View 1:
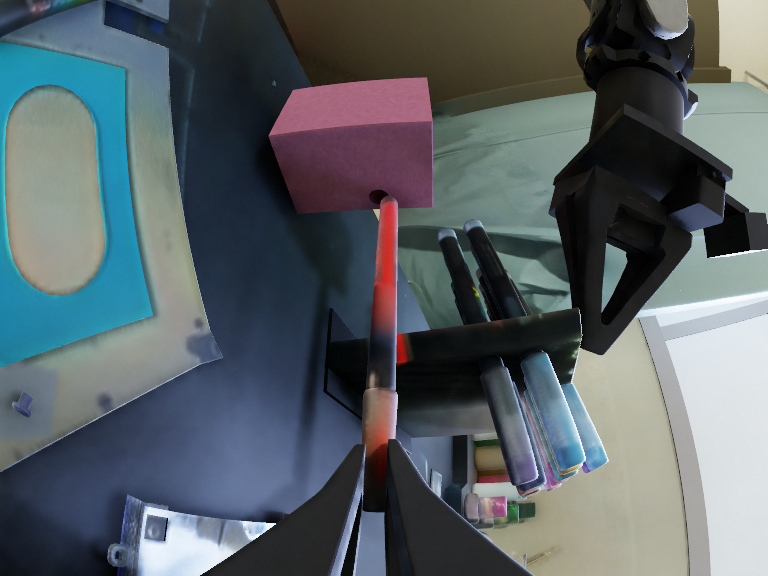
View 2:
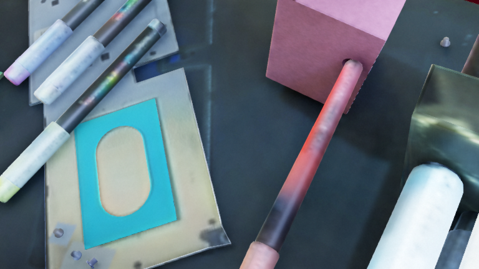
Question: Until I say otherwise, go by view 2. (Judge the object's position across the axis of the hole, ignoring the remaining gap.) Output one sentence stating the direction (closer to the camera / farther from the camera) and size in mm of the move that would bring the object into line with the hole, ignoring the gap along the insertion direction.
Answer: Move it 4.8 mm farther from the camera.
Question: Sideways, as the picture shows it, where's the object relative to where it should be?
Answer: Too far right
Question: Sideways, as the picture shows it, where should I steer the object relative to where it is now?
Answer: Further left
